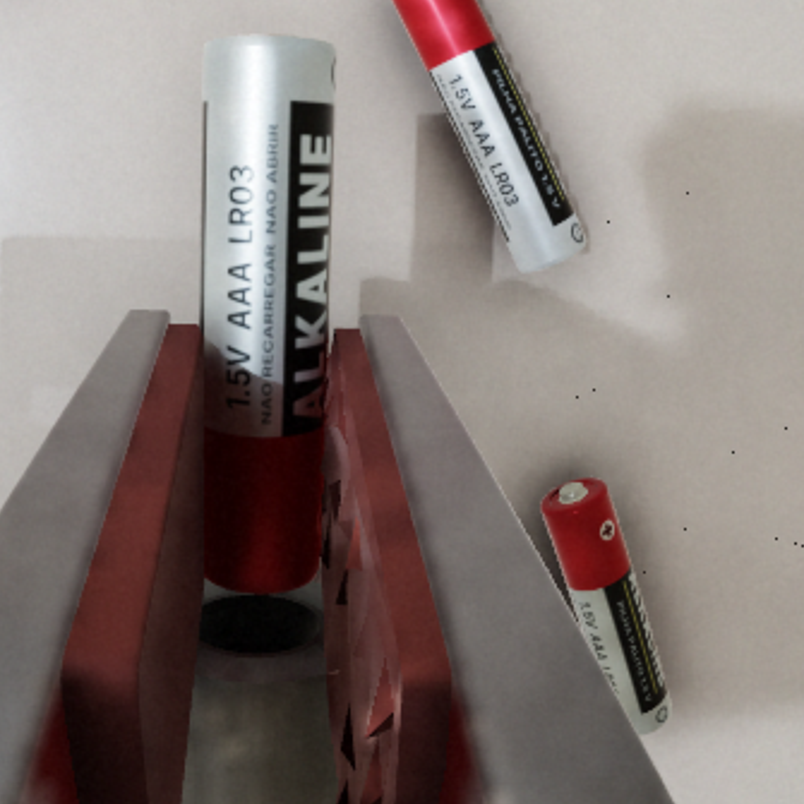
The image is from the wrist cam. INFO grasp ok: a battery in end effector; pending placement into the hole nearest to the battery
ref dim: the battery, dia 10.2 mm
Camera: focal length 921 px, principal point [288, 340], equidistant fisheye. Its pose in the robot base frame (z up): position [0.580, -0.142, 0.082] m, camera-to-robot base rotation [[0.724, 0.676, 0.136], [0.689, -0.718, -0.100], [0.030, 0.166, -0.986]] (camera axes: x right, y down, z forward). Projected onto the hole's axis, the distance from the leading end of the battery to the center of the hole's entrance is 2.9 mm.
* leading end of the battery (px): [259, 581]
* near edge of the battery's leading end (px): [258, 608]
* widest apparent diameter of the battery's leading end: 117 px
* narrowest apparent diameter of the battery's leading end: 52 px
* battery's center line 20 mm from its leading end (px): [263, 352]
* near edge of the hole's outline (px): [254, 653]
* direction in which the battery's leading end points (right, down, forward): [-0.02, 0.98, 0.20]
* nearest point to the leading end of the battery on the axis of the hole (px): [255, 591]
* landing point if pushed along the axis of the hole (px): [258, 611]

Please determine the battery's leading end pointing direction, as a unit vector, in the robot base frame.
[0.67, -0.74, -0.04]

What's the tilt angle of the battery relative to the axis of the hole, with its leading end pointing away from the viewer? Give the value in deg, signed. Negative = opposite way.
2

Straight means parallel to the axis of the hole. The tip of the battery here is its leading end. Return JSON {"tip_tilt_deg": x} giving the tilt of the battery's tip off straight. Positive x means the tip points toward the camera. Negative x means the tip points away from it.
{"tip_tilt_deg": -2}

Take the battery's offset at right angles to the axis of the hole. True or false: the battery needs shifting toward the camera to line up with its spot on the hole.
True

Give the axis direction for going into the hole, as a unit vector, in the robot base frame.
[0.67, -0.74, 0.00]

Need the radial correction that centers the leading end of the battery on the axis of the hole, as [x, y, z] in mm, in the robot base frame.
[-0.3, -0.2, 2.2]

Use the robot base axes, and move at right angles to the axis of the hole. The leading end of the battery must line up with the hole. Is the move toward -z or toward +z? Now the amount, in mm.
2 mm +z
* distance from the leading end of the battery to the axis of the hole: 2 mm
